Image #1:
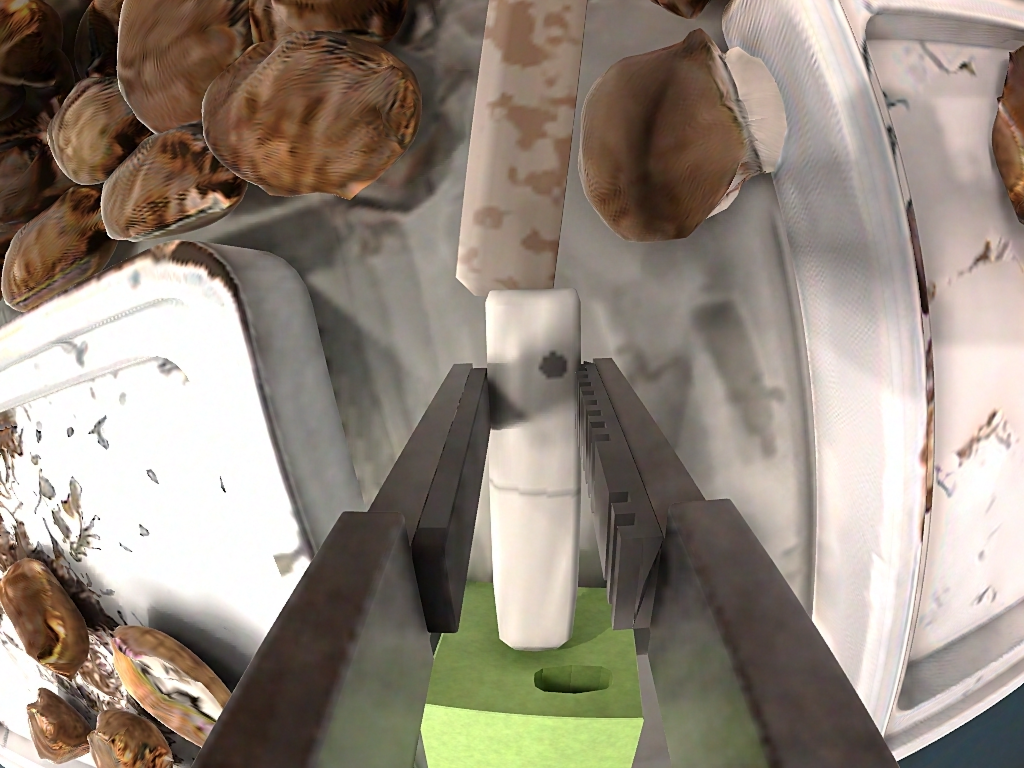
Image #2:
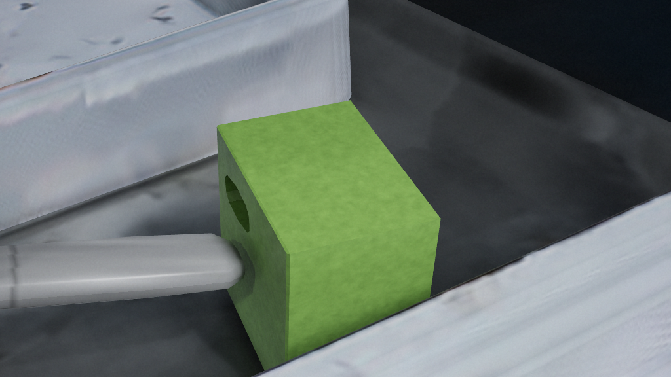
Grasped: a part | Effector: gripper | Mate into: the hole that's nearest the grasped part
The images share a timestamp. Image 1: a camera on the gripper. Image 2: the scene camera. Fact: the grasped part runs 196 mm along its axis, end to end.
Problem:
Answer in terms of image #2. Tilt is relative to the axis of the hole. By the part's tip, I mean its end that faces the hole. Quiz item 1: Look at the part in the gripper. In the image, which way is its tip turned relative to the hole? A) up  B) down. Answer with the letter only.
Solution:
B
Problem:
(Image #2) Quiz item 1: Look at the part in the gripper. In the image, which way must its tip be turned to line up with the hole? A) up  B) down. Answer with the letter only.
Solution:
A
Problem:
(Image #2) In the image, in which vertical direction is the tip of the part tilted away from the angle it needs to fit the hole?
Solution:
Down
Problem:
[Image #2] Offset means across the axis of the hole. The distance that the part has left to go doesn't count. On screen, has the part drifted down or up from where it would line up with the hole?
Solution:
Down
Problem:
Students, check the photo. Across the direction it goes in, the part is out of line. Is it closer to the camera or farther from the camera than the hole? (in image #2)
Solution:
Closer
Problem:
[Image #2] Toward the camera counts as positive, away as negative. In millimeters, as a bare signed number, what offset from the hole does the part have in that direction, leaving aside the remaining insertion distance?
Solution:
1.6
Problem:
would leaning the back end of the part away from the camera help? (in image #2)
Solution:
yes
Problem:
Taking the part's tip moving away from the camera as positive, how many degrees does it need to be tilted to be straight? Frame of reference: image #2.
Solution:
-8°
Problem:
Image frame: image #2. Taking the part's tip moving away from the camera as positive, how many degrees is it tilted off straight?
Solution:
8°
